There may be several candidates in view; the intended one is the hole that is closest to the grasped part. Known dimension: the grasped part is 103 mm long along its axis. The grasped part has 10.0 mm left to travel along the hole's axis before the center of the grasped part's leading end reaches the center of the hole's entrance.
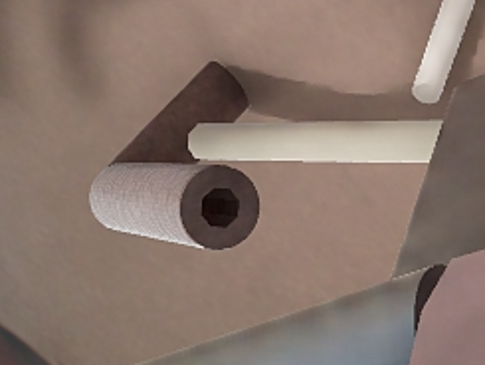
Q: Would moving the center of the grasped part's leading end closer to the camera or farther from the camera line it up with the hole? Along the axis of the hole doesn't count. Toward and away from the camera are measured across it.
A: farther
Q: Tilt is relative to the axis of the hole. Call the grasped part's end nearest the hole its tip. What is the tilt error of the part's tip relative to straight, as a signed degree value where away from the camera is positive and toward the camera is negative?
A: -19°
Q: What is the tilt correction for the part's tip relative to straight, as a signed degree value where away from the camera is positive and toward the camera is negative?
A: +19°
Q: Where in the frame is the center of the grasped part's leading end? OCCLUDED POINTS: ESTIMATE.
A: [202, 141]
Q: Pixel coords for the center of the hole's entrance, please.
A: [220, 207]
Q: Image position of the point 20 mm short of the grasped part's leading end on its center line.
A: [305, 141]
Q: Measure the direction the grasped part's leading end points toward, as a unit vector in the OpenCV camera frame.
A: [-0.69, 0.07, 0.72]
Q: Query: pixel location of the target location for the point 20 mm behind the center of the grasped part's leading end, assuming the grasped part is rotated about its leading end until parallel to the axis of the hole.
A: [253, 140]
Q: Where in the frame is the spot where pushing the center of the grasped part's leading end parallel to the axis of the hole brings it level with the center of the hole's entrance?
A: [180, 142]
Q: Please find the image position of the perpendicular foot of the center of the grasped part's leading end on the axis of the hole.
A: [243, 210]
